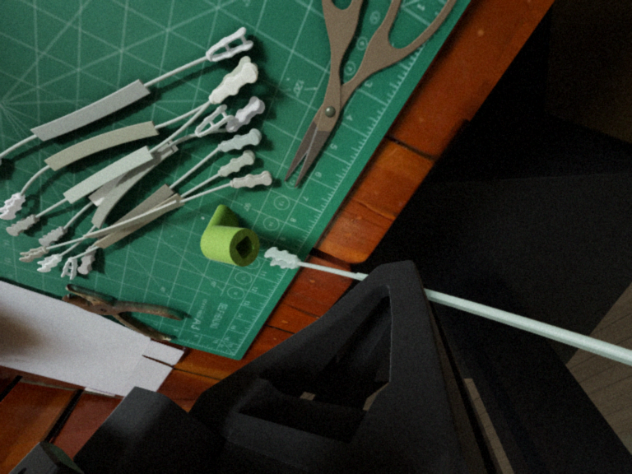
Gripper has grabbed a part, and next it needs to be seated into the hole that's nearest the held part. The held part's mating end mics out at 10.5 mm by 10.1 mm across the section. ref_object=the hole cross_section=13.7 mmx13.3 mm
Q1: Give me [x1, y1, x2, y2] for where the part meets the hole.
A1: [230, 210, 330, 310]
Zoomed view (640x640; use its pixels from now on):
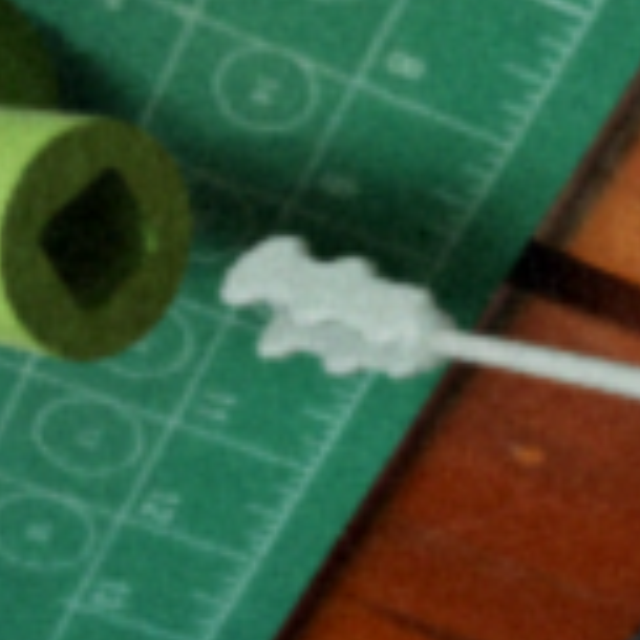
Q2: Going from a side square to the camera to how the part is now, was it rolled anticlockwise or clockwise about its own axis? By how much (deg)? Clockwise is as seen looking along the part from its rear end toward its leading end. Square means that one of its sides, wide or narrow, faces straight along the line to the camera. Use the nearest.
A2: 34 deg clockwise
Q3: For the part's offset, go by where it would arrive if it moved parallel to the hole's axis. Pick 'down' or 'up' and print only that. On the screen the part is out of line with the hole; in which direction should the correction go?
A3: up
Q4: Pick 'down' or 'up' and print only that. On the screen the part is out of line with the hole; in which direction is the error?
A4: down
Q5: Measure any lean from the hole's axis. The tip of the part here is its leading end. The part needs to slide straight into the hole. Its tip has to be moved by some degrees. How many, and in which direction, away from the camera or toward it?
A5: 11 degrees, toward the camera.
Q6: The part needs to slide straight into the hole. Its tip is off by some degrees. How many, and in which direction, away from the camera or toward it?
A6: 11 degrees, away from the camera.
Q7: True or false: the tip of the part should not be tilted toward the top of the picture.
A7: True
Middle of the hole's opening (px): (100, 240)
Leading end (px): (261, 291)
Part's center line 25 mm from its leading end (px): (397, 336)
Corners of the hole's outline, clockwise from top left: (32, 234), (113, 159), (162, 246), (86, 321)
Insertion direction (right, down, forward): [-0.79, -0.09, 0.61]
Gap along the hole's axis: 27.6 mm
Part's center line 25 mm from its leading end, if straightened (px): (436, 322)
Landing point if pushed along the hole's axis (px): (96, 262)
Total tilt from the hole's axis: 12 deg
